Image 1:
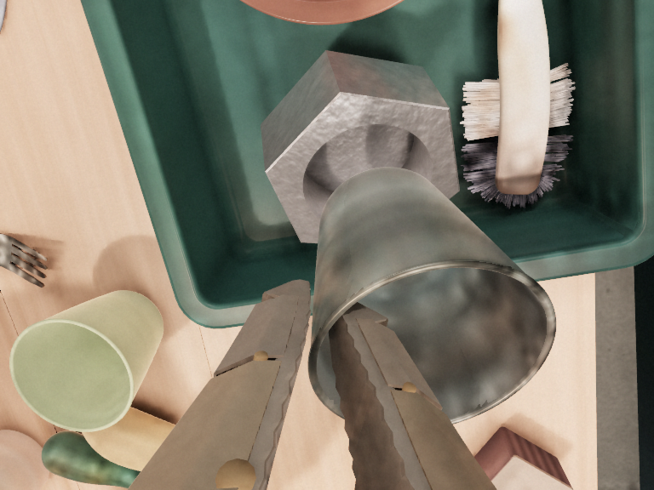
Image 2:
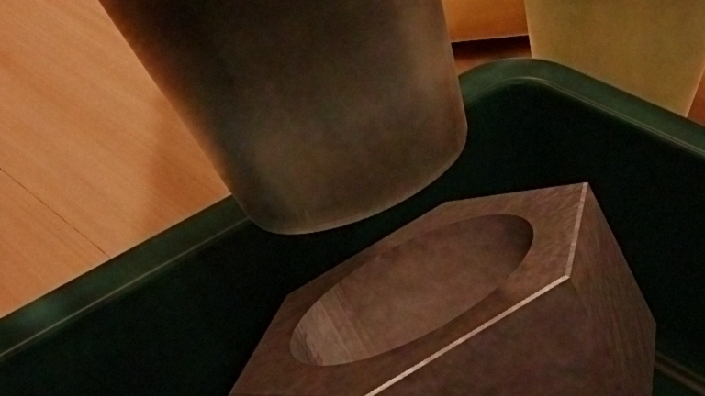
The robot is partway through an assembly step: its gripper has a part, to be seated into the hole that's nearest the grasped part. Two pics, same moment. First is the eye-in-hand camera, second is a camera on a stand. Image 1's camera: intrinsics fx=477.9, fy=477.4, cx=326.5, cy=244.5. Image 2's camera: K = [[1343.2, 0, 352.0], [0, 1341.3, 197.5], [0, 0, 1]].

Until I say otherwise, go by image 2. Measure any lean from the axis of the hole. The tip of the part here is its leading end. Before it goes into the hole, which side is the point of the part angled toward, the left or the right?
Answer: It's angled toward the left.
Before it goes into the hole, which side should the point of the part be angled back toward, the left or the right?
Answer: It should be angled back toward the right.
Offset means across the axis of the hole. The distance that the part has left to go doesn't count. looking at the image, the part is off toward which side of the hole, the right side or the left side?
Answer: the right side
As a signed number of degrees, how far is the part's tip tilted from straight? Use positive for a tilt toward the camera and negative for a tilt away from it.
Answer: -7°
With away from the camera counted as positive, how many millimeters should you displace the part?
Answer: 2.4 mm
